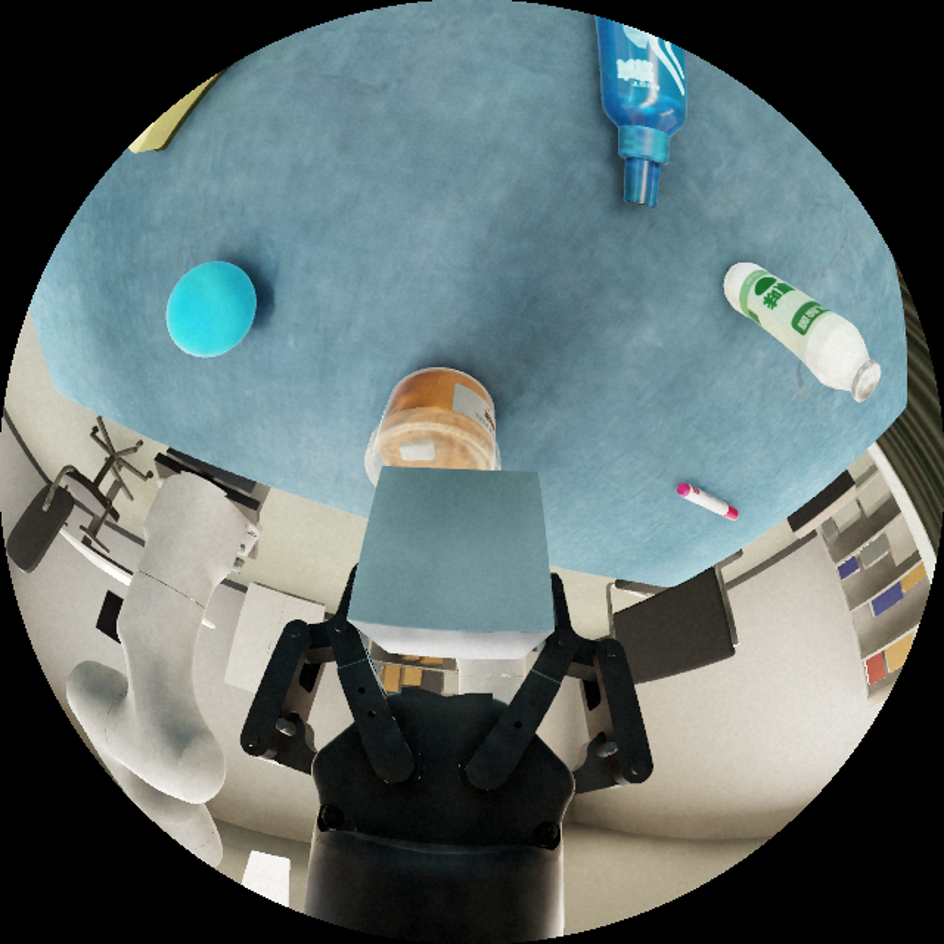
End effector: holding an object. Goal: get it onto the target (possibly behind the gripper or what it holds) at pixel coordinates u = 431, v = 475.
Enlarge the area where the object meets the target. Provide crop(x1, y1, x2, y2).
crop(150, 350, 640, 840)
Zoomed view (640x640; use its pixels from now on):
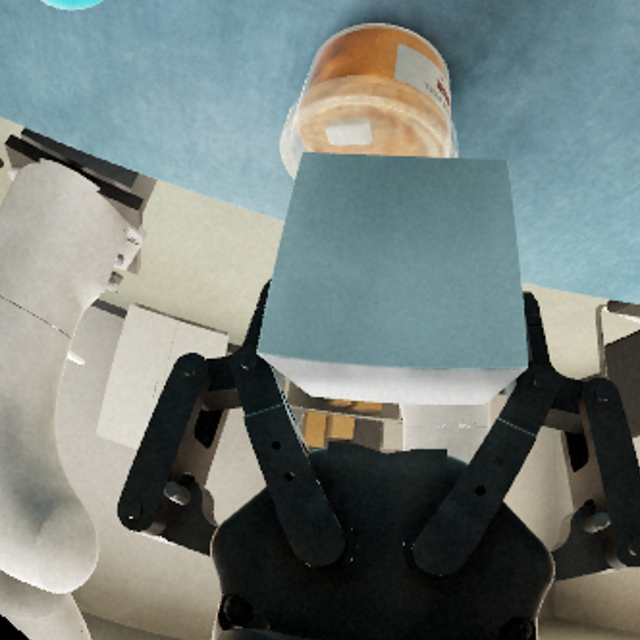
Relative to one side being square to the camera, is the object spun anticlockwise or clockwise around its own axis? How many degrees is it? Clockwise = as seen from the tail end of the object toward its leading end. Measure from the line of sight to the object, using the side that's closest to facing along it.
2 degrees anticlockwise
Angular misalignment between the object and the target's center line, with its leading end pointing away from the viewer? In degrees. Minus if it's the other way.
-1
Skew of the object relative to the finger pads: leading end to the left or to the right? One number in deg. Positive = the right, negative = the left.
0
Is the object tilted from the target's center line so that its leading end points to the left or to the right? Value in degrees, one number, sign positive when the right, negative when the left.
0
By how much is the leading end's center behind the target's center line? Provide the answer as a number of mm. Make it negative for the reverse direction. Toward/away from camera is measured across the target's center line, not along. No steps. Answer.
-15.1
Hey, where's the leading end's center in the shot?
[404, 212]
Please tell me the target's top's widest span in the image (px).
179
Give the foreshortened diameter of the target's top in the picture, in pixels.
117
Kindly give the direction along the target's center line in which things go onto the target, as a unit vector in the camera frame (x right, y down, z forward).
[0.03, -0.76, 0.65]
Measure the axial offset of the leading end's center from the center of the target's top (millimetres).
35.4
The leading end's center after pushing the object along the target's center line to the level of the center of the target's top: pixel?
[408, 146]
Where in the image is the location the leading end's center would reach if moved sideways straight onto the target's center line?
[358, 227]
